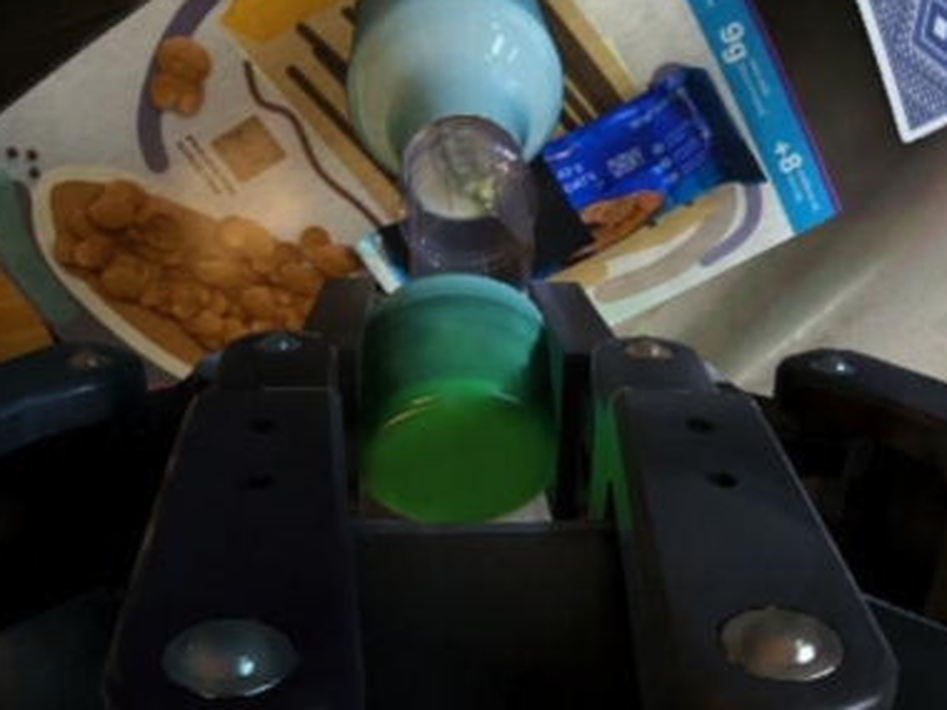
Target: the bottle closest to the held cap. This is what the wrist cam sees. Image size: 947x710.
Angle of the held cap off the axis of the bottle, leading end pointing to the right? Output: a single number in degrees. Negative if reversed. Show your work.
Leading end at (453, 349)
20 mm back along its center line: (457, 463)
If it were straight, that would be at (458, 458)
The difference has a component of 2.2 px to the left
At about 8.65 px/mm, that's 2.2 / 8.65 = 0.3 mm
Its rear end leans asin(0.3 / 20) = 1° that way, so its leading end points to the right
=> 1
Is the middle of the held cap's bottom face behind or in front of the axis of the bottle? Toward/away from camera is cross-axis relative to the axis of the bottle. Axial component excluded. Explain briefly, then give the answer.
Leading end at (453, 349), bottle at (471, 263)
Gap along the axis ≈ 26.2 mm
Pushed straight on, it lands at (448, 242)
Its miss has a component of 22.0 px toward the viewer
Scale that way ≈ 5.39 px/mm
Offset = 22.0 / 5.39 = 4.1 mm
=> in front
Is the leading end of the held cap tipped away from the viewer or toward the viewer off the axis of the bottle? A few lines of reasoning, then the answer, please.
If it were straight, the held cap would be seen about 39° from end-on
It's seen about 42° from end-on
Its rear end leans 42 - 39 = 3° away from the viewer, so its leading end points toward the viewer
=> toward
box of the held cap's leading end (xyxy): [356, 272, 551, 417]
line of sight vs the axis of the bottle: 34°
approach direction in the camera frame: [0.00, -0.56, 0.83]
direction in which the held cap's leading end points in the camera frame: [0.00, -0.60, 0.80]
